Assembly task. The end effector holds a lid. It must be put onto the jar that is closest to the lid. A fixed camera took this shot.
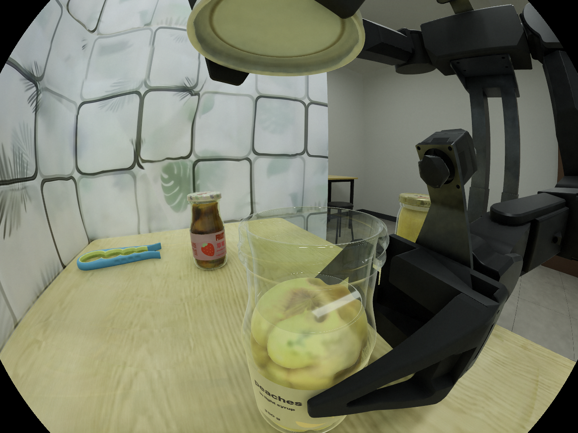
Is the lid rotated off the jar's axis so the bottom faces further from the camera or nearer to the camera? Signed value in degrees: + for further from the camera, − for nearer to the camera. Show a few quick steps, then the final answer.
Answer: Bottom at (274, 42)
10 mm back along its center line: (277, 21)
If it were straight, that would be at (274, 20)
The difference has a component of 0.8 px further from the camera
At about 1.52 px/mm, that's 0.8 / 1.52 = 0.5 mm
Its top leans asin(0.5 / 10) = 3° that way, so its bottom points nearer to the camera
So: -3

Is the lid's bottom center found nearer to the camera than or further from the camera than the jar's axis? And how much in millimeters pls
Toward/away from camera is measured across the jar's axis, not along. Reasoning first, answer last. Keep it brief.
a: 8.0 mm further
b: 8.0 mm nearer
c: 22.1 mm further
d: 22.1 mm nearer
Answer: Bottom at (274, 42), jar at (313, 219)
Gap along the axis ≈ 63.2 mm
Pushed straight on, it lands at (275, 225)
Its miss has a component of 6.0 px nearer to the camera
Scale that way ≈ 0.75 px/mm
Offset = 6.0 / 0.75 = 8.0 mm
So: b

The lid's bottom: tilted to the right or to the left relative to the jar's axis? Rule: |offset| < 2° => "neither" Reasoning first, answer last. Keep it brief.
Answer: Bottom at (274, 42)
10 mm back along its center line: (277, 21)
If it were straight, that would be at (274, 20)
The difference has a component of 2.2 px to the right
At about 2.86 px/mm, that's 2.2 / 2.86 = 0.8 mm
Its top leans asin(0.8 / 10) = 5° that way, so its bottom points to the left
So: left

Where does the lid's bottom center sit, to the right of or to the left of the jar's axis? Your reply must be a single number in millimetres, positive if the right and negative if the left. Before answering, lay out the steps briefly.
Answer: Bottom at (274, 42), jar at (313, 219)
Gap along the axis ≈ 63.2 mm
Pushed straight on, it lands at (275, 225)
Its miss has a component of 37.9 px to the left
Scale that way ≈ 2.89 px/mm
Offset = 37.9 / 2.89 = 13.1 mm
So: -13.1
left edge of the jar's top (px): (240, 219)
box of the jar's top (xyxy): [239, 205, 386, 245]
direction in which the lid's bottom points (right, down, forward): [-0.07, 0.98, 0.18]
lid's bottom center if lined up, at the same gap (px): (312, 52)
